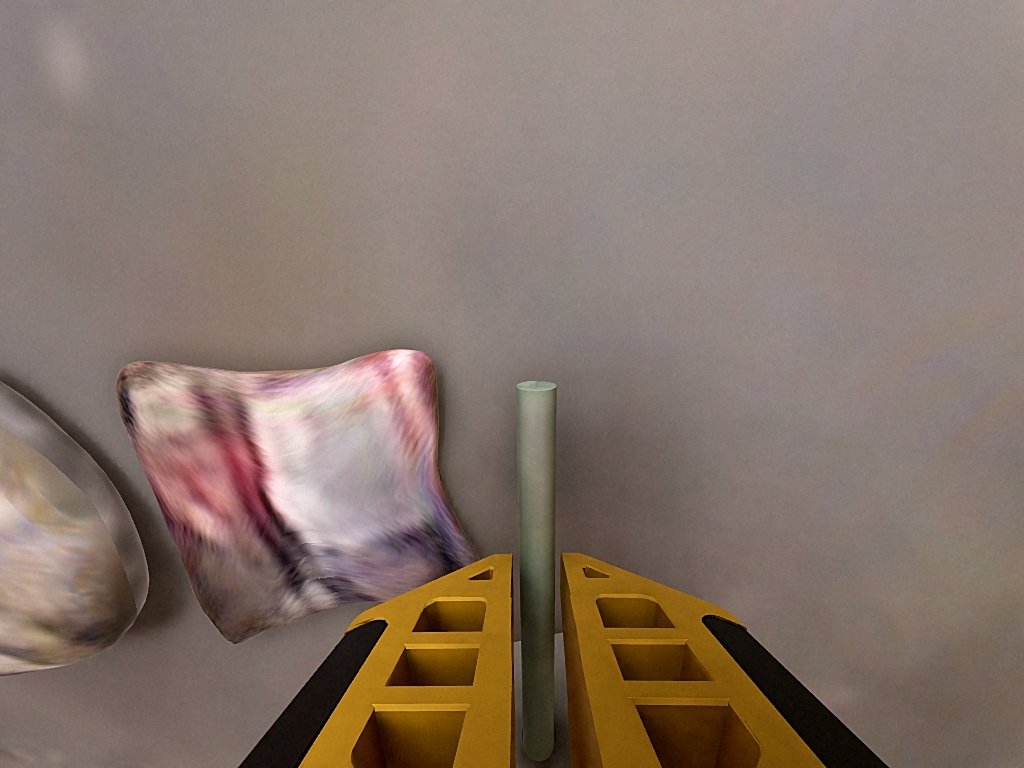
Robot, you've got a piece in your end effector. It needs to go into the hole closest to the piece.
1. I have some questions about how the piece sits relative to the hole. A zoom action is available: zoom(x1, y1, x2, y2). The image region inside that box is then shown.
zoom(460, 628, 600, 768)
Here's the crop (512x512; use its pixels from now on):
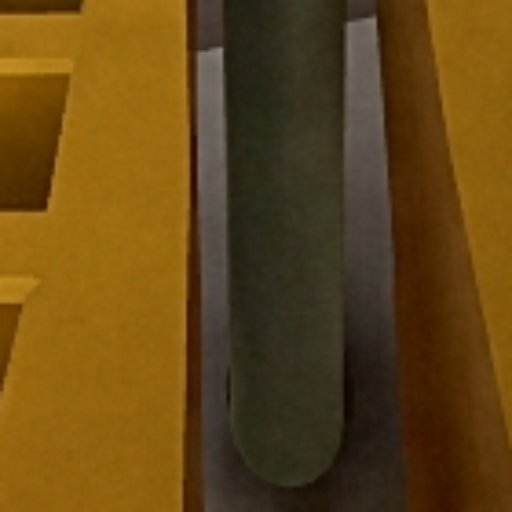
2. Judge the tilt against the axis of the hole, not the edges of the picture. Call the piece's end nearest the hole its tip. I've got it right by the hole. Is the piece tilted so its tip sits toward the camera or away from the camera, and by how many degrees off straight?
Tip toward the camera, 4.9°
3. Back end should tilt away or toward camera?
toward
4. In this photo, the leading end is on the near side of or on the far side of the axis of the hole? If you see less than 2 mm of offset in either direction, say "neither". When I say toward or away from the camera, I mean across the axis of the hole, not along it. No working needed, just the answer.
near side
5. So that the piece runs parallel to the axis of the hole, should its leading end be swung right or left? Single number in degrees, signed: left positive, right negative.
-0.5
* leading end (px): [286, 419]
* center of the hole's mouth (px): [290, 387]
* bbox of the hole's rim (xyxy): [225, 311, 355, 469]
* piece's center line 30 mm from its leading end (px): [284, 87]
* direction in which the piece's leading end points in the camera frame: [0.02, 0.97, 0.25]
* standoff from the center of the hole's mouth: 3 mm
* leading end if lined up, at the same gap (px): [289, 358]
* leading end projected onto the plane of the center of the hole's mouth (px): [287, 448]
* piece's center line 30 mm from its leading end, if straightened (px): [281, 125]
